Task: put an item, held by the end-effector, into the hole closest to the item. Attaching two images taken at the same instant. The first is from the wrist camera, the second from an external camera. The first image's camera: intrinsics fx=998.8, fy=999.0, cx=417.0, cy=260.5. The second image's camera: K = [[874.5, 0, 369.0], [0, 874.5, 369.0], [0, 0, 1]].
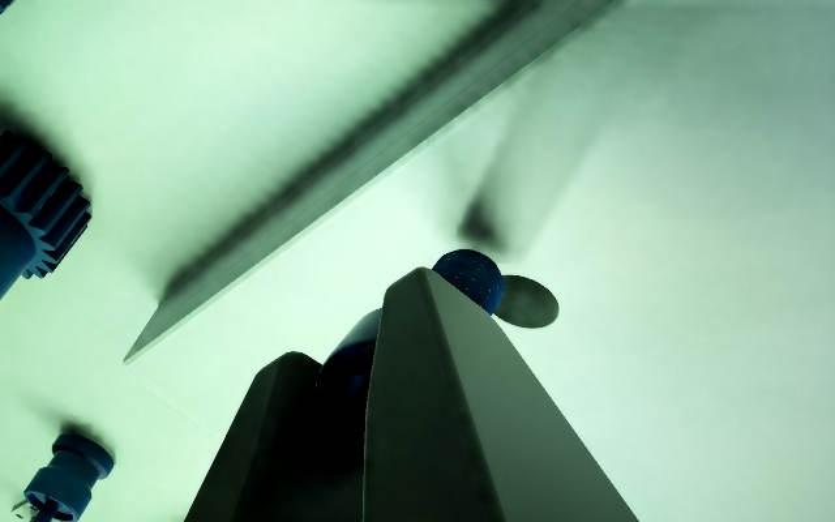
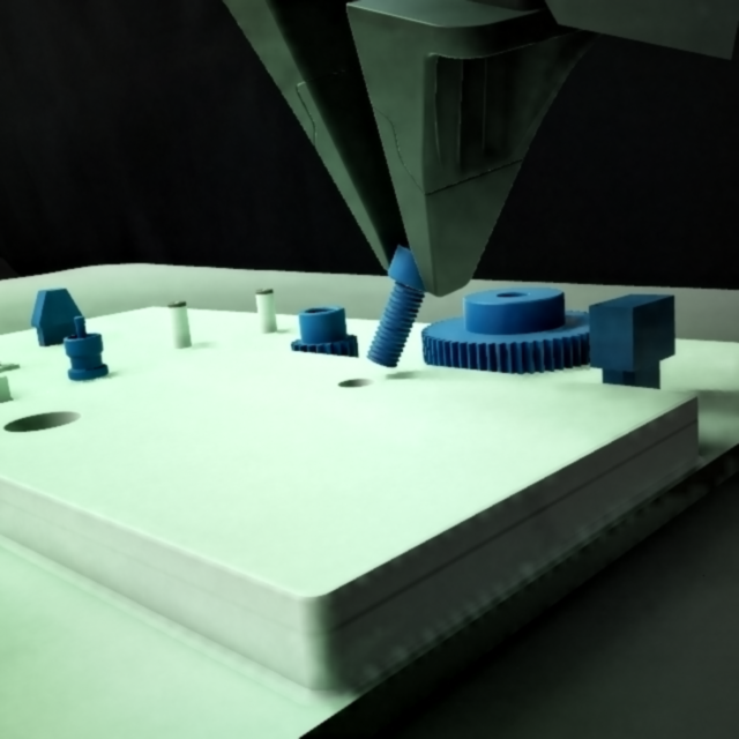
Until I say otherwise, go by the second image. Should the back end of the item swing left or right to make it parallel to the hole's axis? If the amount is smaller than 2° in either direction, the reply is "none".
left

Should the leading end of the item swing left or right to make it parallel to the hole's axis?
right

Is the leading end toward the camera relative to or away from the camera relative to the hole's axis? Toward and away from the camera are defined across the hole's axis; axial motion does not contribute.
away

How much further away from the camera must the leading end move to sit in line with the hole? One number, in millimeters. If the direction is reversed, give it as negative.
-5

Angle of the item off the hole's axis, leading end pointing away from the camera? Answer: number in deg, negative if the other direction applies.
3

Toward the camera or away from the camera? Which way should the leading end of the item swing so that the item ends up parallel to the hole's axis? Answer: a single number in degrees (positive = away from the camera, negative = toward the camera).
-3
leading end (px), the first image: (468, 282)
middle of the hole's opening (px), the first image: (520, 302)
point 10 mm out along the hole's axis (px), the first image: (495, 370)
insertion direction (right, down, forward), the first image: [0.33, -0.71, 0.62]
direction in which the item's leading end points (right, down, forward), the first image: [0.30, -0.36, 0.88]
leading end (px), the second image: (381, 361)
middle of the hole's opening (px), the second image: (357, 382)
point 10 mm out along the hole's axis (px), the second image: (353, 341)
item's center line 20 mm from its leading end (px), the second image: (410, 285)
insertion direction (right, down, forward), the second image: [0.09, 0.97, 0.21]
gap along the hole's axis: 4 mm
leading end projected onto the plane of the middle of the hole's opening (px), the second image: (382, 375)
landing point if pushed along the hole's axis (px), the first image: (477, 258)
